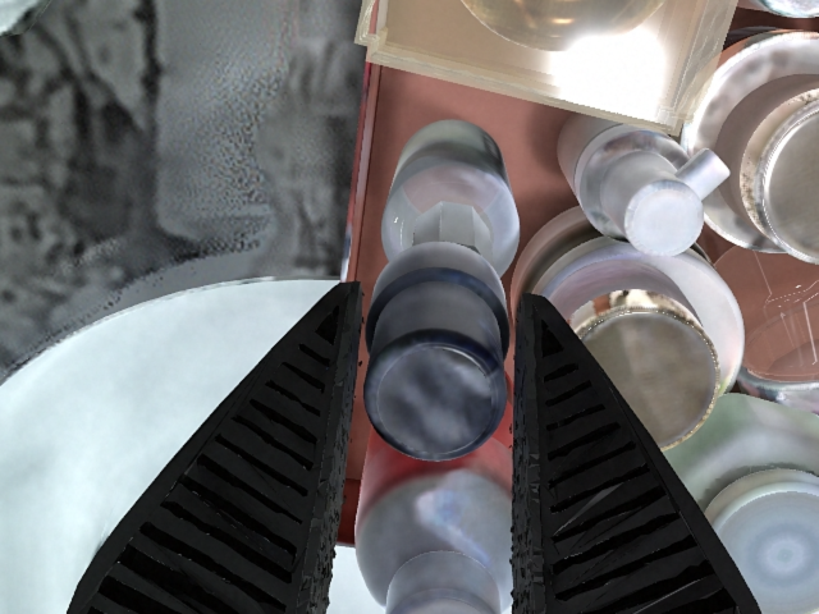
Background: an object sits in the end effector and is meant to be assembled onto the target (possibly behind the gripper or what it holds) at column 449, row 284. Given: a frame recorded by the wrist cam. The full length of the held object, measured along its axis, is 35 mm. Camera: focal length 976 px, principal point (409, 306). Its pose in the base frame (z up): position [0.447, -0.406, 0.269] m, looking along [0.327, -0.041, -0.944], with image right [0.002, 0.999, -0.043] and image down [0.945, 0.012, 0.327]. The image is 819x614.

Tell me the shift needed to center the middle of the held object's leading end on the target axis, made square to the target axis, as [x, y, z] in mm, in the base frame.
[2.8, 1.7, 0.0]
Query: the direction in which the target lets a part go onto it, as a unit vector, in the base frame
[0.00, 0.00, -1.00]
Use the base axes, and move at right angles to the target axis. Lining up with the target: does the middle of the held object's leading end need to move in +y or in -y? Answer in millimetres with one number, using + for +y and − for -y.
2
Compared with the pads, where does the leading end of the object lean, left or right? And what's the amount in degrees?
0°
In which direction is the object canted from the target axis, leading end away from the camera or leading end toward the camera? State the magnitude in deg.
1° toward
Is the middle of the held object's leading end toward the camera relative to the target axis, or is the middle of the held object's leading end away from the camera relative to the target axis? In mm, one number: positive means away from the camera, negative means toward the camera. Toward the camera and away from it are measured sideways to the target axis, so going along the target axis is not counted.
-3
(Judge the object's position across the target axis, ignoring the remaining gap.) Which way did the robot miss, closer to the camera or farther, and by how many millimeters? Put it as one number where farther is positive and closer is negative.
-3 mm
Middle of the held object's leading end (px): (438, 305)
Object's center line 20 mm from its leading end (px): (436, 354)
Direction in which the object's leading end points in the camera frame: [0.04, -0.34, 0.94]
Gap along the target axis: 20 mm
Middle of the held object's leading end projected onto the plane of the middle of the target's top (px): (440, 268)
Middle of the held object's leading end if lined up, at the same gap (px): (448, 322)
